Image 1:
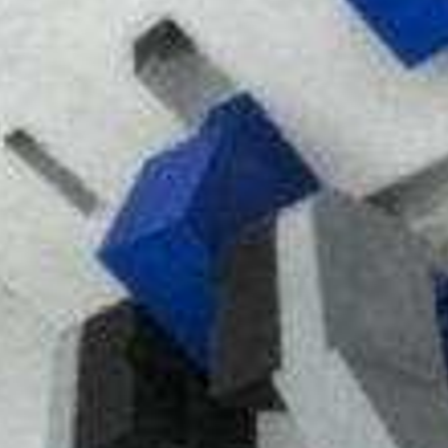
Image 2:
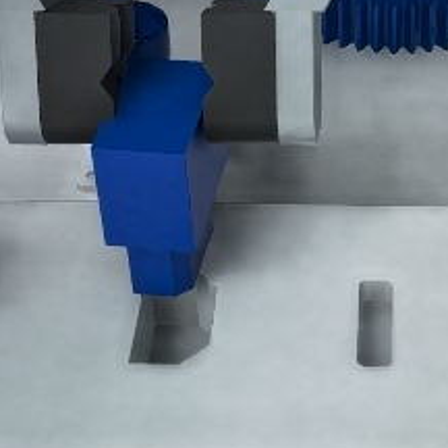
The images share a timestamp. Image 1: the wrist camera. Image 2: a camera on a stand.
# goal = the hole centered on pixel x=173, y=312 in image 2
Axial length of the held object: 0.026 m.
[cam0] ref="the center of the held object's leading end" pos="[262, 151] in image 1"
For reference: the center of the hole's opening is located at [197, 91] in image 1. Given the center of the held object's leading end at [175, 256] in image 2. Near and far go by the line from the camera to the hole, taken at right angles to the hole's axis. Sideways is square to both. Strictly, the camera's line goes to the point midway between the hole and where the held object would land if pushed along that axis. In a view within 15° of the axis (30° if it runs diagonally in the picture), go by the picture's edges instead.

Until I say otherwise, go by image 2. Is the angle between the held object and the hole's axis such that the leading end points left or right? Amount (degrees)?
0.8° right

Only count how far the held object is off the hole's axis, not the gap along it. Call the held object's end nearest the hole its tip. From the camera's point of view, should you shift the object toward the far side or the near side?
The near side

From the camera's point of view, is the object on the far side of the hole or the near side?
The far side
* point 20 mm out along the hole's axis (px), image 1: [138, 199]
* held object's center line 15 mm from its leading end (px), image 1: [229, 233]
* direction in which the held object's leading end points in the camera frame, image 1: [0.21, -0.59, 0.78]
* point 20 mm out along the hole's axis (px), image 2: [161, 197]
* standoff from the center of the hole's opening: 0 mm
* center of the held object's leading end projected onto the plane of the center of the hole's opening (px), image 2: [176, 258]
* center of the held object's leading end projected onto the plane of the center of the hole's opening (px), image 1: [262, 149]
